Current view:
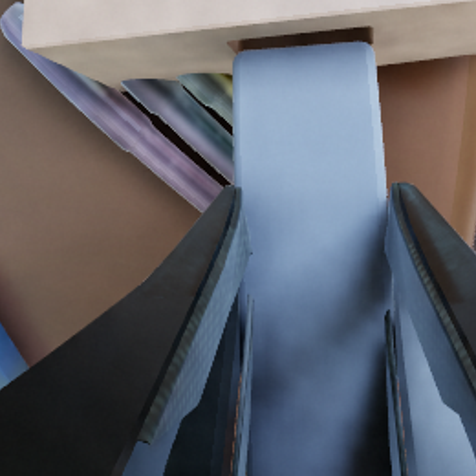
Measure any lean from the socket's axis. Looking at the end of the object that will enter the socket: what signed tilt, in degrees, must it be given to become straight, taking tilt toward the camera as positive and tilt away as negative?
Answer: 6°
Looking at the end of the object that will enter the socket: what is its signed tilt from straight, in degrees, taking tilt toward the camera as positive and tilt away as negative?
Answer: -6°
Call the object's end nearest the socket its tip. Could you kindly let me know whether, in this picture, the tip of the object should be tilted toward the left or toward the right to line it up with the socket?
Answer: The tip should be tilted toward the left.
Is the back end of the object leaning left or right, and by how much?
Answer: Left, 2°
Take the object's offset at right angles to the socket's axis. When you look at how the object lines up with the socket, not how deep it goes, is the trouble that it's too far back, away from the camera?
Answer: Yes
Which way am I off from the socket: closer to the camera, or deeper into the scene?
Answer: Deeper into the scene.
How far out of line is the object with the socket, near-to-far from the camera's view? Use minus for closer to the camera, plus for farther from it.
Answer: +2 mm
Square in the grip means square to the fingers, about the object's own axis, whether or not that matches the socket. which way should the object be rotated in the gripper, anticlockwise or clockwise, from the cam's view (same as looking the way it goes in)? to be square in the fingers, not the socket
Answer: clockwise
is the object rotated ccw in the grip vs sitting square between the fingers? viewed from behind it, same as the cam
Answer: yes
